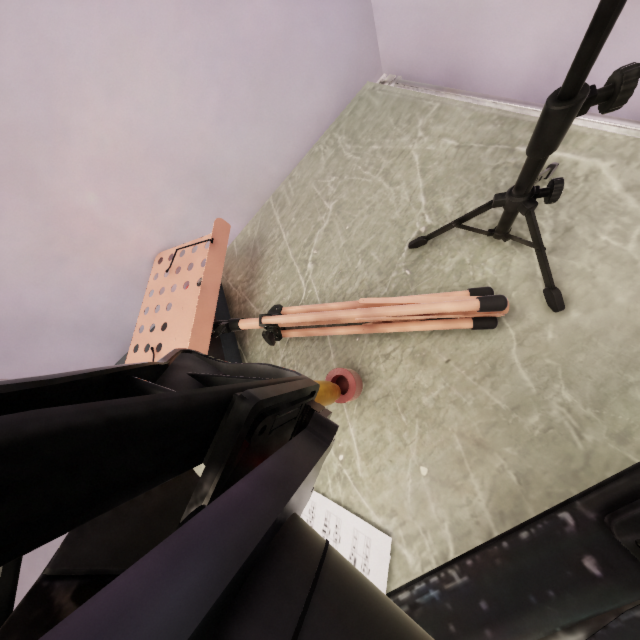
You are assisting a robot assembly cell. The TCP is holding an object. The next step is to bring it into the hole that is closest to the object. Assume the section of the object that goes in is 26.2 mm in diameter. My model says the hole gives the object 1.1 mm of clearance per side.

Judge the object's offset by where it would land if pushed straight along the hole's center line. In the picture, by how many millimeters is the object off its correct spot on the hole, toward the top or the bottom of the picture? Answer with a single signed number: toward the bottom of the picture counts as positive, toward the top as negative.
+8.2 mm
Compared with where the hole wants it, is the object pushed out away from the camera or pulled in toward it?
Pushed out
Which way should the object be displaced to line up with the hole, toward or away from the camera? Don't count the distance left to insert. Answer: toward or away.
toward
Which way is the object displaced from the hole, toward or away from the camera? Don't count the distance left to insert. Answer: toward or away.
away
